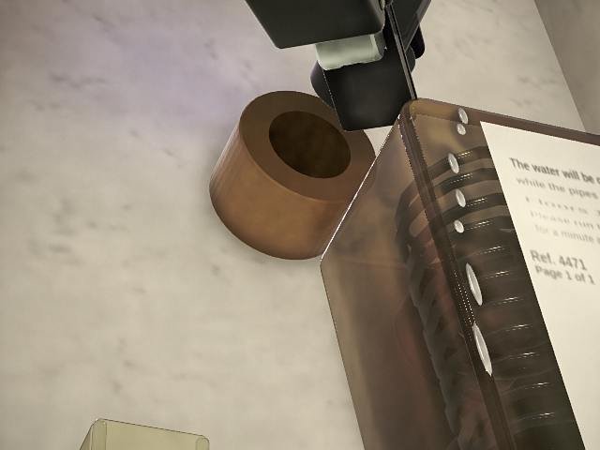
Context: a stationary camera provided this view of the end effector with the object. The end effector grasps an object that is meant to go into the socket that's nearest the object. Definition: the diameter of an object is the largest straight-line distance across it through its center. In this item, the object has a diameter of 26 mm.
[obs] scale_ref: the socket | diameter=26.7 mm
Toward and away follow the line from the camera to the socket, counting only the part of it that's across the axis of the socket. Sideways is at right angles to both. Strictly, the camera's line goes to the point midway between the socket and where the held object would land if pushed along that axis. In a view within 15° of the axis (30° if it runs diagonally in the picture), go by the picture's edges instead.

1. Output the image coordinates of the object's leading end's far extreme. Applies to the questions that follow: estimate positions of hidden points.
x=363, y=70

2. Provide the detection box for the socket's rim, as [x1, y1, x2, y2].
[268, 111, 350, 178]

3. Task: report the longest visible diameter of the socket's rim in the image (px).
88 px

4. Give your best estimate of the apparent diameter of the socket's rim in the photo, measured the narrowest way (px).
58 px

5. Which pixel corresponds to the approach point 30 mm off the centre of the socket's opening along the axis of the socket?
x=349, y=74

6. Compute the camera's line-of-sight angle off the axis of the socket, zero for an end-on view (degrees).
49°

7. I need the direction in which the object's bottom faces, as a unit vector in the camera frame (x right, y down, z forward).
[-0.35, 0.69, 0.63]

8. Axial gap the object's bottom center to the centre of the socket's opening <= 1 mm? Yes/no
No

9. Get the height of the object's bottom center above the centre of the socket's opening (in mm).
24 mm

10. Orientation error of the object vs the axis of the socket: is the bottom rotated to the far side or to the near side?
Near side

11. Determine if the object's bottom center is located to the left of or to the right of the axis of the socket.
Right

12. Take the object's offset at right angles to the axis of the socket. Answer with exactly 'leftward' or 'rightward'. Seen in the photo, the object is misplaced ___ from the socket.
rightward

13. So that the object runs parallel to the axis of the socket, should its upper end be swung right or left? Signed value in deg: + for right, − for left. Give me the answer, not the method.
3
